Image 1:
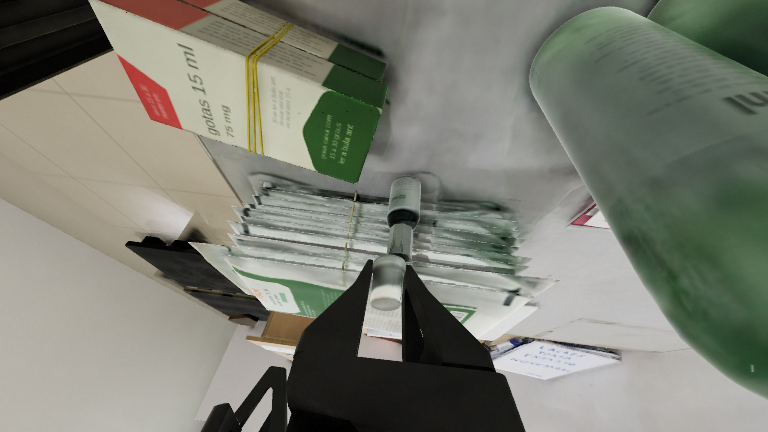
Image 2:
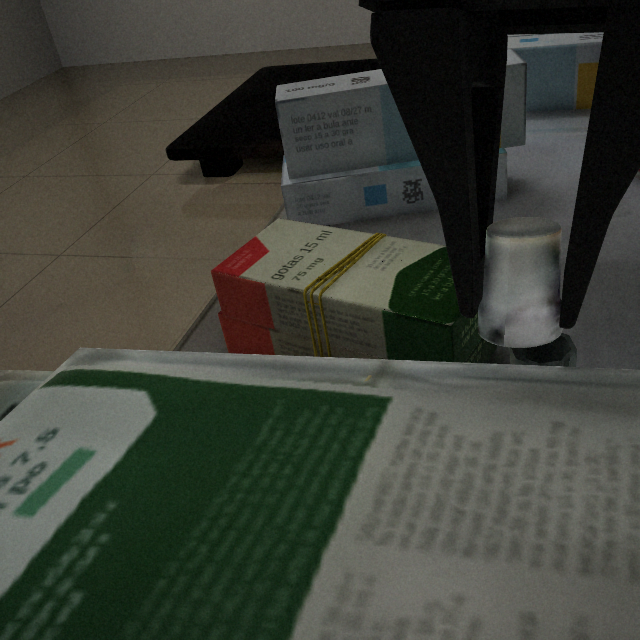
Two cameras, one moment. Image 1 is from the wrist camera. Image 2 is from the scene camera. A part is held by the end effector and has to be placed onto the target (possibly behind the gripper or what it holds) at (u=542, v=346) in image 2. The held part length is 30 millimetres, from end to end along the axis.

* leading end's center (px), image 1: x=389, y=263
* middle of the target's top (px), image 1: x=399, y=258
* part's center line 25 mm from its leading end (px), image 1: x=386, y=297
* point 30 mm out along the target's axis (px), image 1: x=395, y=302
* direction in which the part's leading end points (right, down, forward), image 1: [0.09, -0.66, 0.74]
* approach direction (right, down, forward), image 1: [0.11, -0.79, 0.61]
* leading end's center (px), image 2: x=519, y=331
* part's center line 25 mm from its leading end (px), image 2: x=523, y=243
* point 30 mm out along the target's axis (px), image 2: x=546, y=250
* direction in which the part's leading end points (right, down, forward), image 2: [0.08, 0.90, 0.42]
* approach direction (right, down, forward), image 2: [0.15, 0.81, 0.56]
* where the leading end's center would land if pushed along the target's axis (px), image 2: x=519, y=345
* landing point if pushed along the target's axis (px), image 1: x=390, y=257
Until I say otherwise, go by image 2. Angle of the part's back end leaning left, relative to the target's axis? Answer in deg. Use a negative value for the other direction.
-1
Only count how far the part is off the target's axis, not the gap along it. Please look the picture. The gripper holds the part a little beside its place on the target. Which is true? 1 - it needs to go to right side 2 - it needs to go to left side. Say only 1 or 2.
1
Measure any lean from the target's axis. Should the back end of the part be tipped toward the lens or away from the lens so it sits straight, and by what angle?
Toward the lens, 10°
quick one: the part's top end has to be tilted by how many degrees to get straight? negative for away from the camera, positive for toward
+10°
